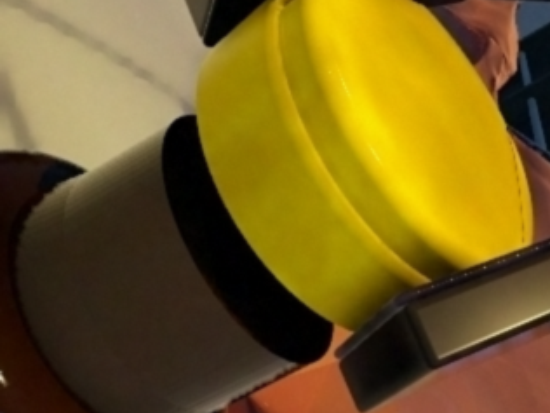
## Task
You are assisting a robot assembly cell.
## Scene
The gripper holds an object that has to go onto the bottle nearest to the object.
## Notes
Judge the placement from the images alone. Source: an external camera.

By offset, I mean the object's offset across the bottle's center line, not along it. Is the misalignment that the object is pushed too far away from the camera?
Yes
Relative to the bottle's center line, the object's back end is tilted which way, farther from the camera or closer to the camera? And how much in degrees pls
closer, 12.5 degrees
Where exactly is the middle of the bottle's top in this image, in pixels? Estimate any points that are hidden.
(256, 237)
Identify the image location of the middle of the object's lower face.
(330, 180)
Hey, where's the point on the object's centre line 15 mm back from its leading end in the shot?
(430, 116)
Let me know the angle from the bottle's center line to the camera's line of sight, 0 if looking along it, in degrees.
66.1 degrees
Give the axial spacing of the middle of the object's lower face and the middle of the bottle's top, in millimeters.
10.5 mm
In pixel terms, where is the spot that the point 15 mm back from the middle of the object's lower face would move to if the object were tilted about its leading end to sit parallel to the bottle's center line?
(441, 118)
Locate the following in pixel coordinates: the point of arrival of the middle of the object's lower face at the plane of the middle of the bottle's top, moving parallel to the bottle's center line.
(257, 220)
